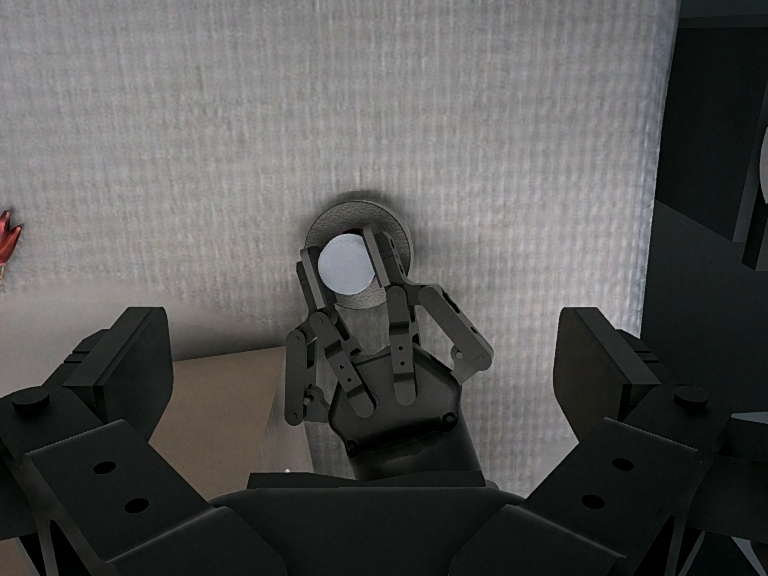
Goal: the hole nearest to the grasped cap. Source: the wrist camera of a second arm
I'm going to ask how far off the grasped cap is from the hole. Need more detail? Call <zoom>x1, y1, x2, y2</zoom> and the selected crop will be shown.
<zoom>310, 210, 410, 310</zoom>
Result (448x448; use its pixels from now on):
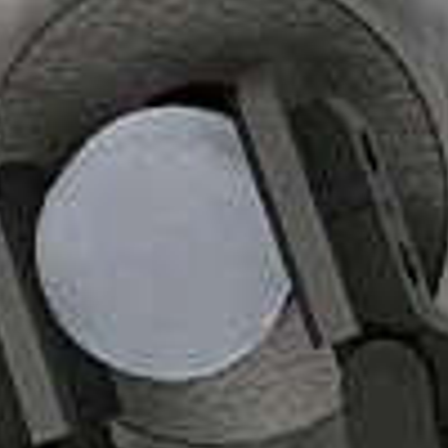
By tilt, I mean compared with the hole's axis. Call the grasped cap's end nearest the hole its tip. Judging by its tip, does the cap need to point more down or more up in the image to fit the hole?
down
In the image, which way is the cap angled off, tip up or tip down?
Tip up
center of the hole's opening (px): (207, 207)
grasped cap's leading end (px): (182, 224)
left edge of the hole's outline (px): (86, 204)
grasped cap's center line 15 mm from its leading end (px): (162, 257)
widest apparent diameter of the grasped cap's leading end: 249 px
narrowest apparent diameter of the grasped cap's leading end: 232 px
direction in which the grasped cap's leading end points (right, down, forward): [0.13, -0.33, 0.93]
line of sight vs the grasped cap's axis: 20°
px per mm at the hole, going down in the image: 6.9
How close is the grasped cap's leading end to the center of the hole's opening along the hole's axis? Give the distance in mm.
Hard to tell from nearly end-on: roughly 1 to 46 mm. A side view would settle it.
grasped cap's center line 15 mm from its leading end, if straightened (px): (155, 238)
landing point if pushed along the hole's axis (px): (205, 212)
